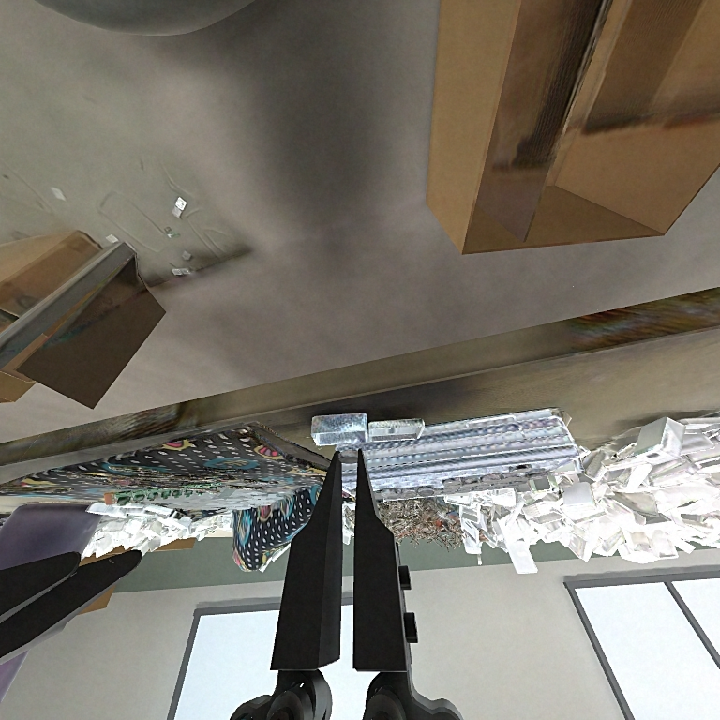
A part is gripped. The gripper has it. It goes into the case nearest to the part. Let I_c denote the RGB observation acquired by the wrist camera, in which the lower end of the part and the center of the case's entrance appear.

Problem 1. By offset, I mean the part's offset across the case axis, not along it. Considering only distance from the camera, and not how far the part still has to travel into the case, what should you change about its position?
Move it farther from the camera
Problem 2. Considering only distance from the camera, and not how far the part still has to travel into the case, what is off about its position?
It is too close to the camera
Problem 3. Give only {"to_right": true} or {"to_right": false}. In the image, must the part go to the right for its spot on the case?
{"to_right": false}
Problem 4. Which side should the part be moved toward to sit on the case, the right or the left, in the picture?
left
